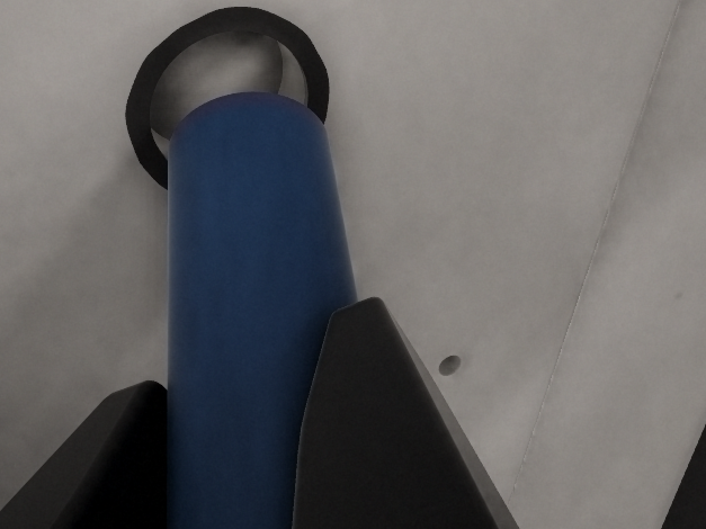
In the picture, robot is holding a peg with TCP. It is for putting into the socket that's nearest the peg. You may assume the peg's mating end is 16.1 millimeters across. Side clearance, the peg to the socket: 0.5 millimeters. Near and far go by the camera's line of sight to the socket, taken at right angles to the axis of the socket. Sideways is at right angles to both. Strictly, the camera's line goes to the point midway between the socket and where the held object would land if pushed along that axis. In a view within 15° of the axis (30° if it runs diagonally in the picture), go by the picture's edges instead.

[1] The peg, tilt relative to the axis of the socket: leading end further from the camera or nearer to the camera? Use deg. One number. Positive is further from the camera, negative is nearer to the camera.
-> -7
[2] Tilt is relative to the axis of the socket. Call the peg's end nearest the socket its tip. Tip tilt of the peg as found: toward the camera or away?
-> As found, the tip is tilted 7° toward the camera.
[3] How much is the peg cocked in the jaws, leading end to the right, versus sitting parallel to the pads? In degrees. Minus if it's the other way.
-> -2
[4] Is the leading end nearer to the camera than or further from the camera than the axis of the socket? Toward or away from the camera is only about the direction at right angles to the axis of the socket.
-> further
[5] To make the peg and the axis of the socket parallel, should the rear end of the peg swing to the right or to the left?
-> right
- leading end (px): (249, 149)
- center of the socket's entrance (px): (231, 108)
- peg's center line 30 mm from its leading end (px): (274, 421)
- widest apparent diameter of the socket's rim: 165 px
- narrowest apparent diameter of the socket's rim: 142 px
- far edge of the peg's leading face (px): (285, 196)
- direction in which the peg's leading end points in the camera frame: [-0.12, -0.66, 0.74]
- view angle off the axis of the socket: 30 degrees
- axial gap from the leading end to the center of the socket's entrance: 6 mm
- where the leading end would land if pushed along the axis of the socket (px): (232, 124)
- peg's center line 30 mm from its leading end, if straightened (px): (373, 333)
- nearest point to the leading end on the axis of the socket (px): (248, 132)
